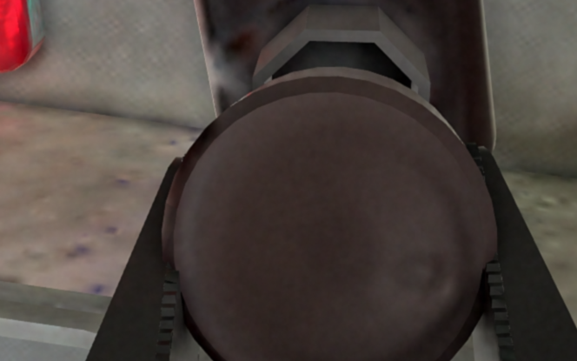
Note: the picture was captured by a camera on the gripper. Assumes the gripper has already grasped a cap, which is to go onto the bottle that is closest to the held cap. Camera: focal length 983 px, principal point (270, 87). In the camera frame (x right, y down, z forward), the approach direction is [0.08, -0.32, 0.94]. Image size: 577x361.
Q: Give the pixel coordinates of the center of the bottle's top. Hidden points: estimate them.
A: (339, 114)

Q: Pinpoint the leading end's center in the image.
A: (333, 210)

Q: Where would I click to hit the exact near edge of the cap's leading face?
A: (340, 66)

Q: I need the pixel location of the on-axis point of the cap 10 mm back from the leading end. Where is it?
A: (331, 233)

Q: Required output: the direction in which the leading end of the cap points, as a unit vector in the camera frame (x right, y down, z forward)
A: [0.08, -0.07, 0.99]

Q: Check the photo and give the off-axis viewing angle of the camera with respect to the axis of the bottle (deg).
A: 20.4

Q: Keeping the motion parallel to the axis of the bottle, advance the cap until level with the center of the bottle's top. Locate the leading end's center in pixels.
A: (337, 117)

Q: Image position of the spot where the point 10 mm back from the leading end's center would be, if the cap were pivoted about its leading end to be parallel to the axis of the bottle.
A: (330, 261)

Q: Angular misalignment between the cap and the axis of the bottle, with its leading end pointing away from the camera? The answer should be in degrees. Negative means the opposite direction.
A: 14.6

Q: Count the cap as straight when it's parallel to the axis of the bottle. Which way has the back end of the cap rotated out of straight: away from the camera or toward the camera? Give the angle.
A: Toward the camera, 14.6°

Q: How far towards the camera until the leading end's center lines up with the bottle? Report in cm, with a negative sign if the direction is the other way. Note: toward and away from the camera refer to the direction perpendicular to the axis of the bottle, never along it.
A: 0.04

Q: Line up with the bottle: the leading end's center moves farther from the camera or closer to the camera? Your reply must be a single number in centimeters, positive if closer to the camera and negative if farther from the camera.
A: 0.04

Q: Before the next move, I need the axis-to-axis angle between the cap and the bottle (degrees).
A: 14.6

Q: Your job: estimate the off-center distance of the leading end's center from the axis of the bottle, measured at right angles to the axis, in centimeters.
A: 0.04
